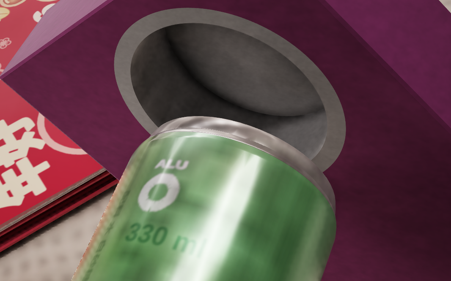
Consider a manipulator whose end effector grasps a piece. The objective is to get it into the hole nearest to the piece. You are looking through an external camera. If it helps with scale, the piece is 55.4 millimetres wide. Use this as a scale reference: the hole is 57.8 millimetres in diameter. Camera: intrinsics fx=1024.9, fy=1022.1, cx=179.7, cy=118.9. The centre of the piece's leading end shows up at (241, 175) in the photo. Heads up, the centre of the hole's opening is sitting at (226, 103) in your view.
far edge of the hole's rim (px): (201, 157)
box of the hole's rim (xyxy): [130, 23, 327, 173]
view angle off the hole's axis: 51°
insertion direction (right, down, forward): [0.38, -0.71, 0.60]
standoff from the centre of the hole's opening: 23 mm
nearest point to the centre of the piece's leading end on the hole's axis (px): (194, 164)
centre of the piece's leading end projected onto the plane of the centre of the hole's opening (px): (271, 112)
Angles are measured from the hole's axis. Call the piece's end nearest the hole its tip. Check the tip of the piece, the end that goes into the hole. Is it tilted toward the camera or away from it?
Toward the camera
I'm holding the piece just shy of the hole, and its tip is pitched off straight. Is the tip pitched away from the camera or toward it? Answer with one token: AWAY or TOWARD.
TOWARD
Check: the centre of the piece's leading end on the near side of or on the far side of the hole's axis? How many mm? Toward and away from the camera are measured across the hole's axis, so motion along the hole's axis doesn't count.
5 mm to the near side
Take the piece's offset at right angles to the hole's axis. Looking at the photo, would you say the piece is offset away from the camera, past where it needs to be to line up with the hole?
No
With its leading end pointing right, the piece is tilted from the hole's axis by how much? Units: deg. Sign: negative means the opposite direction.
-3
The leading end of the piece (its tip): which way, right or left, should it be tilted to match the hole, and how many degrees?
Right, 3°
